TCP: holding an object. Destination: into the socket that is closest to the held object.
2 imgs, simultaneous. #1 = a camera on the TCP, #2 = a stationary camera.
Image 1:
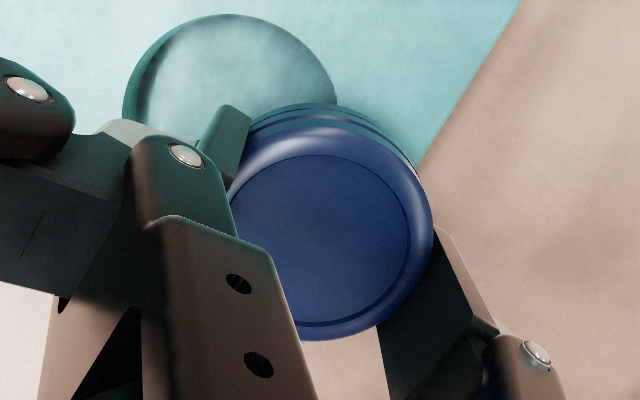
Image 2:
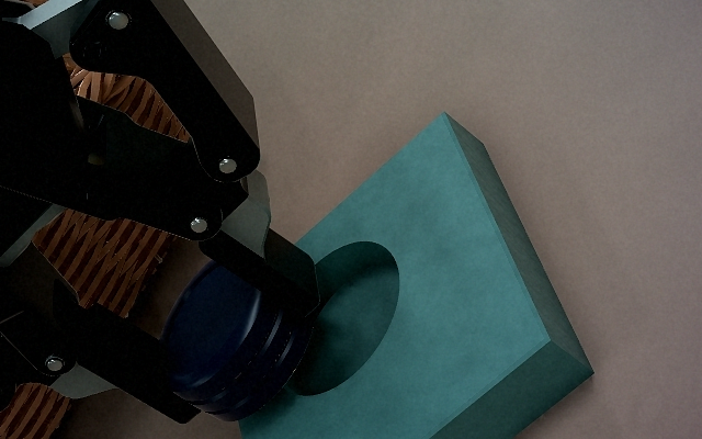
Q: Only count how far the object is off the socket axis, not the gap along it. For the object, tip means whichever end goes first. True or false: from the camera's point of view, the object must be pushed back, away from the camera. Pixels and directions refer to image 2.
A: False
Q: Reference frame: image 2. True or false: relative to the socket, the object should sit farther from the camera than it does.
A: False
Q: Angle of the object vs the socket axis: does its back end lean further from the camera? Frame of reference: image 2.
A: yes
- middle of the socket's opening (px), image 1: (232,128)
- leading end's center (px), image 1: (312,204)
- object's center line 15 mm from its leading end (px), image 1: (314,234)
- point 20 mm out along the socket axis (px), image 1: (220,147)
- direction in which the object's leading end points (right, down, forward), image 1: [-0.03, -0.38, 0.93]
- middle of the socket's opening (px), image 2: (333,317)
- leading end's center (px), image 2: (261,348)
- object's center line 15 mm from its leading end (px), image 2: (220,323)
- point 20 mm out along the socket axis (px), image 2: (282,282)
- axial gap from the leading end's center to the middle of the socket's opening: 3.9 mm
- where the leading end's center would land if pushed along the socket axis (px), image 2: (270,355)
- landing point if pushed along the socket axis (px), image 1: (312,199)
